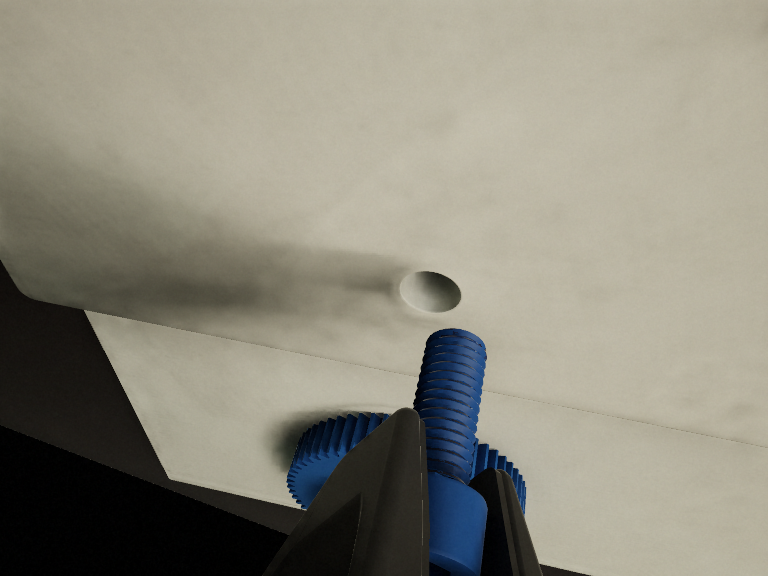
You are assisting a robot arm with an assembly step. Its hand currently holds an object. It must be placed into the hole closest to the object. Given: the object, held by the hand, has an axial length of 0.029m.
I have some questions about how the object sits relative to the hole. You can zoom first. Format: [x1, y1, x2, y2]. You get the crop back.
[280, 180, 670, 570]
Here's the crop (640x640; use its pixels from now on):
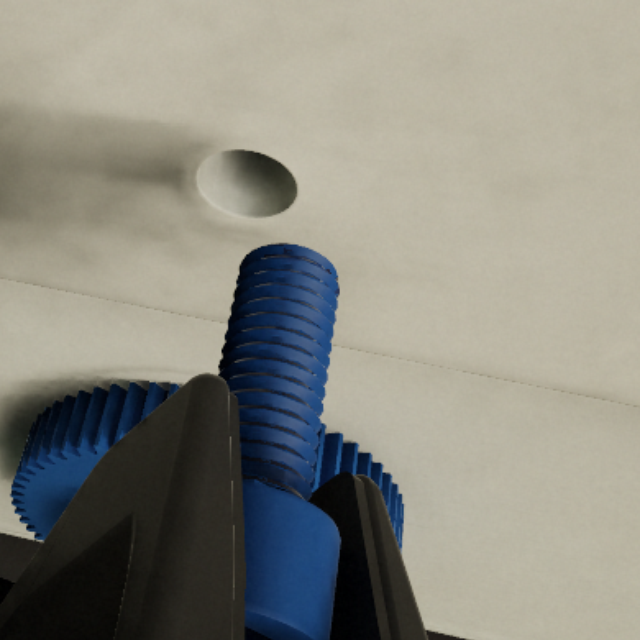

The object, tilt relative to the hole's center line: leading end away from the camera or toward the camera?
toward

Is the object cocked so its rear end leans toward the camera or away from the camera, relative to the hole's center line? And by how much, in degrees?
away, 2°

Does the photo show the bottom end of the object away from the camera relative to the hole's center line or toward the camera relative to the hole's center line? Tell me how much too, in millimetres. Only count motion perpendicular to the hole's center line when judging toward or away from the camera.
toward, 2.9 mm

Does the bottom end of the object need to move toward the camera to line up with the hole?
no

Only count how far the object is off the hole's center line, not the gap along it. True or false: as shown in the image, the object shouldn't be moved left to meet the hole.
False

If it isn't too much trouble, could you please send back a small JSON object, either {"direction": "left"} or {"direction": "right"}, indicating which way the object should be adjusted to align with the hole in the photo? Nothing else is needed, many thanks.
{"direction": "left"}

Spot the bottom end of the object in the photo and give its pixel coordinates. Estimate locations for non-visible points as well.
[289, 274]

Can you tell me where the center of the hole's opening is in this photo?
[246, 186]

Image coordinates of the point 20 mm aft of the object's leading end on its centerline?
[248, 511]

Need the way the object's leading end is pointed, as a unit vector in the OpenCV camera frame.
[0.21, -0.76, 0.62]
